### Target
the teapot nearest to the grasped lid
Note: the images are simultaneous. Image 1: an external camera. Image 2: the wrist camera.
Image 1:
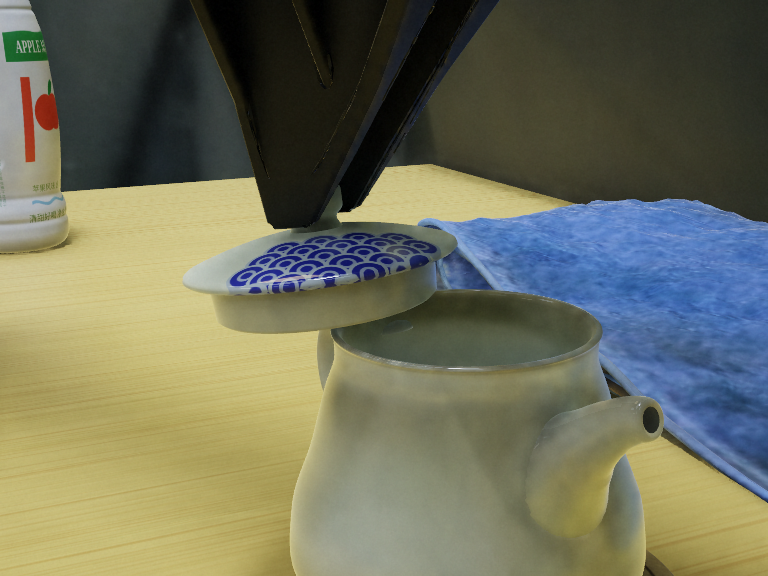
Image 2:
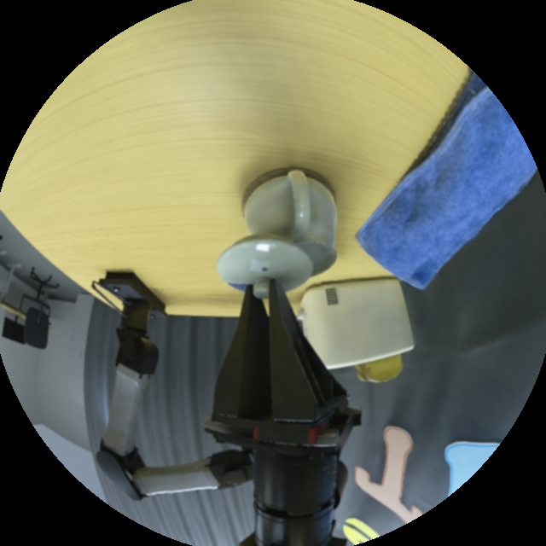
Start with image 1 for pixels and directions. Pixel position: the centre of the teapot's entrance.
[464, 323]

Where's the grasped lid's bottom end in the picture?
[327, 304]

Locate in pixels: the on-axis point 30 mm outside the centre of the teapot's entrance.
[464, 194]

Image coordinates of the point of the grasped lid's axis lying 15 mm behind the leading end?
[318, 241]

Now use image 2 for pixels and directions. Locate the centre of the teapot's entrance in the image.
[298, 263]

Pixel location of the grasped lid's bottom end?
[265, 258]

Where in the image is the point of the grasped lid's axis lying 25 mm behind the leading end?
[264, 290]

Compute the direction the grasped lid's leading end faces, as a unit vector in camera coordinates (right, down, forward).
[0.00, -0.84, 0.54]

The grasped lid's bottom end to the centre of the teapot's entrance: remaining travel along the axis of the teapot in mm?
4.5 mm

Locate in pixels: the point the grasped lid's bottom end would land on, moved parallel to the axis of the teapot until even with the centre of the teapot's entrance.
[264, 253]

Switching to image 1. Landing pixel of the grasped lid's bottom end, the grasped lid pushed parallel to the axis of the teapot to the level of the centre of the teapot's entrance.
[328, 323]

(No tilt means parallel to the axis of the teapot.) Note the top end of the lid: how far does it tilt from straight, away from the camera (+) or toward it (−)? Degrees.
3°

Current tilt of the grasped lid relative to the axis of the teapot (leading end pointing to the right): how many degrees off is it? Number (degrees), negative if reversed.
6

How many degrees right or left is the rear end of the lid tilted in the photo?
6° left.

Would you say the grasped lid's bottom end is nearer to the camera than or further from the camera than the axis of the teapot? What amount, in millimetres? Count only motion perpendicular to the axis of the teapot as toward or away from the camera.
further, 2.2 mm

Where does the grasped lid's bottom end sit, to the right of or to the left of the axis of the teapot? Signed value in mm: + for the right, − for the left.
-31.7

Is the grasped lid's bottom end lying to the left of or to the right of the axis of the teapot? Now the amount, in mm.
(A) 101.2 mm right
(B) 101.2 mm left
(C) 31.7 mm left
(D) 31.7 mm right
C

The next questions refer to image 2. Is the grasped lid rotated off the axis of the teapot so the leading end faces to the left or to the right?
right
